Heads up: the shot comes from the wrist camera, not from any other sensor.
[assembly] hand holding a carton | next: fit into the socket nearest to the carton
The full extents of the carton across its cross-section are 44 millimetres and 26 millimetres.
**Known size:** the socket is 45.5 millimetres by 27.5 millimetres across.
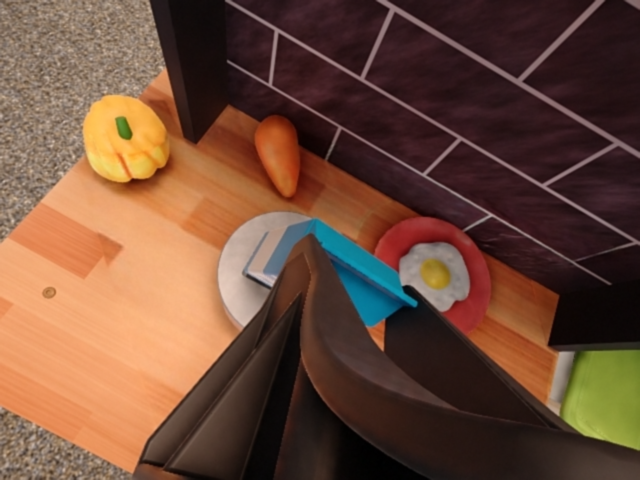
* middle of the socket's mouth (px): (285, 272)
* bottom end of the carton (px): (286, 269)
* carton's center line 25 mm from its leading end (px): (302, 270)
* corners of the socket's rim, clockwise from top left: (263, 235), (328, 270), (309, 310), (240, 274)
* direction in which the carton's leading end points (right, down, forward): [-0.39, 0.05, 0.92]
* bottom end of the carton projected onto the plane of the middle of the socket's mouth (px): (285, 272)
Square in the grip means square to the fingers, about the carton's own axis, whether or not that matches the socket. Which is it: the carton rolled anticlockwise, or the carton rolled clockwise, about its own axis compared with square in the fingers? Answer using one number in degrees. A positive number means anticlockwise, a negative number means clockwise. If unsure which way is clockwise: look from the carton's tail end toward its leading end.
-5
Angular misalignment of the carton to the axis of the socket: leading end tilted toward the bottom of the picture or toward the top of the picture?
up
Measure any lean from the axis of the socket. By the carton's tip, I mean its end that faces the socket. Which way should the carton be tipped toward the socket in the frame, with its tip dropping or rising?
dropping
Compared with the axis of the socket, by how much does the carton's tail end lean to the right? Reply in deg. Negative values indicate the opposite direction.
11
